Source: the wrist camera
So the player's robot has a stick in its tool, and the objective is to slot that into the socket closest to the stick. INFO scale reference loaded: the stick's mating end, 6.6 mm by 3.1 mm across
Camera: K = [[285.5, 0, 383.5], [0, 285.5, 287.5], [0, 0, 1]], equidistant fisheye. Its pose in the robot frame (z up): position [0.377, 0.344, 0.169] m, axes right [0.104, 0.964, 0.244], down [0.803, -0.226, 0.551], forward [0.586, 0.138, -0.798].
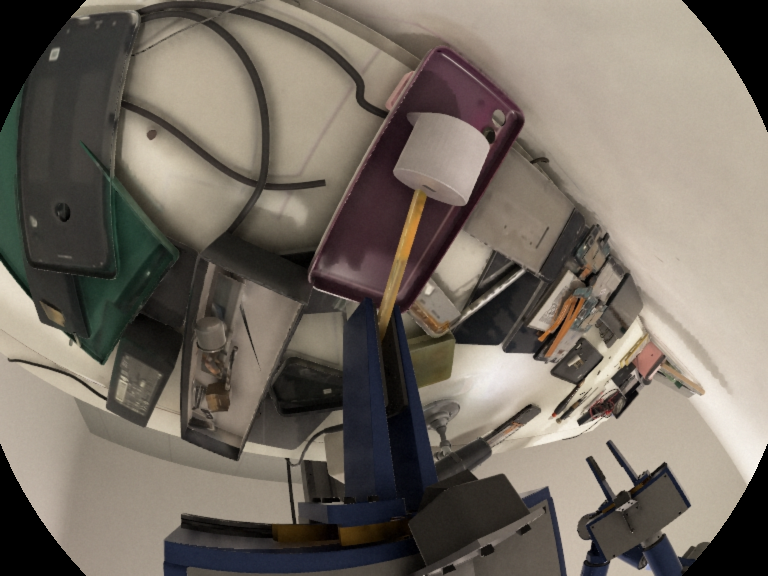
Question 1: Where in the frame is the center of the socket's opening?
(429, 188)
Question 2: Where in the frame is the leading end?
(421, 191)
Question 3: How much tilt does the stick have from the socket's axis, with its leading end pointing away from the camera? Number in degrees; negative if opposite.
7
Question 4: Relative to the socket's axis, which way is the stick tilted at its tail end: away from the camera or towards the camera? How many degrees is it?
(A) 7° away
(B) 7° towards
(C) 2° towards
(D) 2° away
B
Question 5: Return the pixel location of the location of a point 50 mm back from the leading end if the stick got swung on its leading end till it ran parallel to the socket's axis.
(379, 284)
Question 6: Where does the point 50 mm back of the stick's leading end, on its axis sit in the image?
(391, 289)
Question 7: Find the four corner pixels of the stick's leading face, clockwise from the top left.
(415, 188), (419, 188), (427, 193), (423, 194)
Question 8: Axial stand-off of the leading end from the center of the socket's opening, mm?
1.5 mm
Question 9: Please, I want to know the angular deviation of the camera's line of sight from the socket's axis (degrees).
77°
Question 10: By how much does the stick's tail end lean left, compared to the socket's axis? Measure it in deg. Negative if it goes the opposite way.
-7
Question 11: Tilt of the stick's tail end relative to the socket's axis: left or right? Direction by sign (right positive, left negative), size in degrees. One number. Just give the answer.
7
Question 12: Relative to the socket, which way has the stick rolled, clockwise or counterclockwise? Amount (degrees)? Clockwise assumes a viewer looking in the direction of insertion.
Unclear from this view: somewhere between 37° clockwise and 3° clockwise. I'd look again from closer, or from another side.
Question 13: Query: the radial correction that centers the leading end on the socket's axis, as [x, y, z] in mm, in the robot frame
[-1.5, 1.0, 6.1]
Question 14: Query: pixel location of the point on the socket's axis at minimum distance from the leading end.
(428, 191)
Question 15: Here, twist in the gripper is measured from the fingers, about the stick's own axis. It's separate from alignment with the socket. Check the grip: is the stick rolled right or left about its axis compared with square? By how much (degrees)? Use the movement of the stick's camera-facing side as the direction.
Can't tell exactly from this view: somewhere between 2° left and 33° right. I'd look again from closer, or from another side.
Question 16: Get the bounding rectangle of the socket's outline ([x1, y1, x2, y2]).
[421, 184, 437, 192]
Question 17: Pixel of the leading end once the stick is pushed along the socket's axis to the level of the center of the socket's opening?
(422, 188)
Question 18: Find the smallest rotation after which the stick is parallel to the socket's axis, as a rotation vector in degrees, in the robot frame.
[6, 7, -3]
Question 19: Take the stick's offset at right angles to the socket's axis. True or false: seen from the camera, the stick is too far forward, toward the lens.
False
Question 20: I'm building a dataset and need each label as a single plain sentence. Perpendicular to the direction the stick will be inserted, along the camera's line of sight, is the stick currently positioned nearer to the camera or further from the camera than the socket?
It is positioned further from the camera.
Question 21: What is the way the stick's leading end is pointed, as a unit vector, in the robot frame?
[-0.75, 0.50, -0.43]
